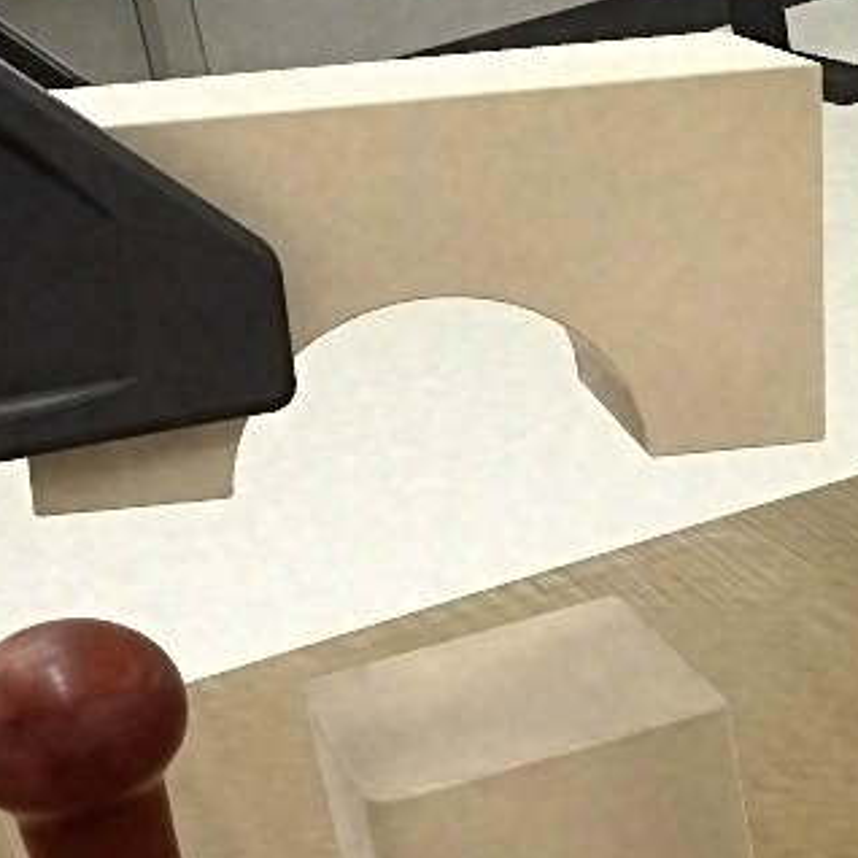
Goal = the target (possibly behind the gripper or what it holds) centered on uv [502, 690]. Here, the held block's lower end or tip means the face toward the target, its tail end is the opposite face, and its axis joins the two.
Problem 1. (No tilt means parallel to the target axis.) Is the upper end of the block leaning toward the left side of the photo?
No

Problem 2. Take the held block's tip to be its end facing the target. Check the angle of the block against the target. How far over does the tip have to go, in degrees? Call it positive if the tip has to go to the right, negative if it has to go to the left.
+8.1°

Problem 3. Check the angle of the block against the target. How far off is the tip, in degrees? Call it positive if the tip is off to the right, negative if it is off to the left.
-8.1°

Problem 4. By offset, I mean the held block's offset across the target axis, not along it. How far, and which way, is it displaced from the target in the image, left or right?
3.2 mm left

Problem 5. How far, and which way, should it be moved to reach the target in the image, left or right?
3.2 mm right

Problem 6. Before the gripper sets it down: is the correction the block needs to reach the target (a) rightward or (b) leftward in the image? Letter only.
a

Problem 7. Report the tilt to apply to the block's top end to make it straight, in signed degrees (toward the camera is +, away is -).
+4.3°

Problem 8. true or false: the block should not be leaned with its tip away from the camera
false

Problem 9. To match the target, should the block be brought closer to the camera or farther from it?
Closer

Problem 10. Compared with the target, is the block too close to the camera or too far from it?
Too far
